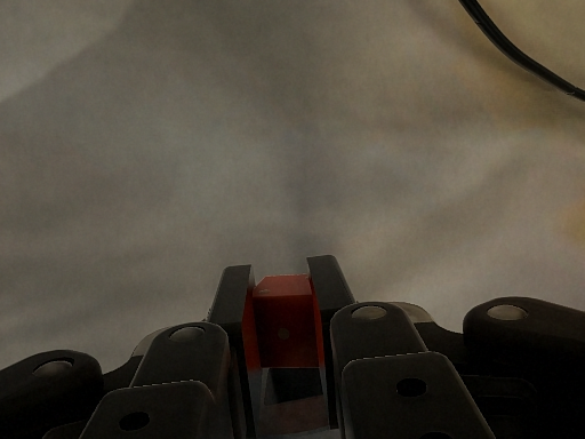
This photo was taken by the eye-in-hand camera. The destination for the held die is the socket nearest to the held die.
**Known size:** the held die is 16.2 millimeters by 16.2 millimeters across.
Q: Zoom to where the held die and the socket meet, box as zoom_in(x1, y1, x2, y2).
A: zoom_in(190, 209, 420, 439)
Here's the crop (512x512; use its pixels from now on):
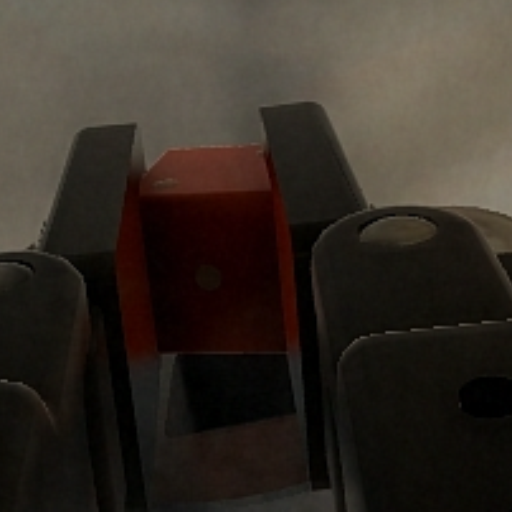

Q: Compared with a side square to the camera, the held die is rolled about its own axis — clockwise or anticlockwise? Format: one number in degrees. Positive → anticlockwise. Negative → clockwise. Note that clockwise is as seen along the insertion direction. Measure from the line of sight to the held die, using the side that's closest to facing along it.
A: -16
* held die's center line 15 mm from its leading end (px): [219, 178]

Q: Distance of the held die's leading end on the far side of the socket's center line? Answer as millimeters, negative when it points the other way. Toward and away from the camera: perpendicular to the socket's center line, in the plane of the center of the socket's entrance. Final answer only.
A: 0

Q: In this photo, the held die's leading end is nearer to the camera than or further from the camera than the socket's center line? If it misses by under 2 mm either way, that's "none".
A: none
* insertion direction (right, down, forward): [0.22, 0.95, 0.20]

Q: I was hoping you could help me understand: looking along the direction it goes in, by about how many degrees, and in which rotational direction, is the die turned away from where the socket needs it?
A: 12° clockwise

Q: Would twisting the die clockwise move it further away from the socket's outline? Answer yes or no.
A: Yes

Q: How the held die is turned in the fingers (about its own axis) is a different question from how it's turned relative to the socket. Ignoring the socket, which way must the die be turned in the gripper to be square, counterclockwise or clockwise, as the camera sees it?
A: It must be turned counterclockwise in the gripper.

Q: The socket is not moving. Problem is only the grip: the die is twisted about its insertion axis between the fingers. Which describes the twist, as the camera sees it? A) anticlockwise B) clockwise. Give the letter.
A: B
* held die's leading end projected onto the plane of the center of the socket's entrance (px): [251, 377]
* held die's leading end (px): [237, 320]
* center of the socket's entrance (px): [253, 376]
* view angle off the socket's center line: 63°

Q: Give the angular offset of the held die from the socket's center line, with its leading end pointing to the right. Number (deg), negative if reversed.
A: -6

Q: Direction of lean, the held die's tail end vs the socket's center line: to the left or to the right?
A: right

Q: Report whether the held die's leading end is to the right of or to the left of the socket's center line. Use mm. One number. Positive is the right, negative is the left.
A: 0
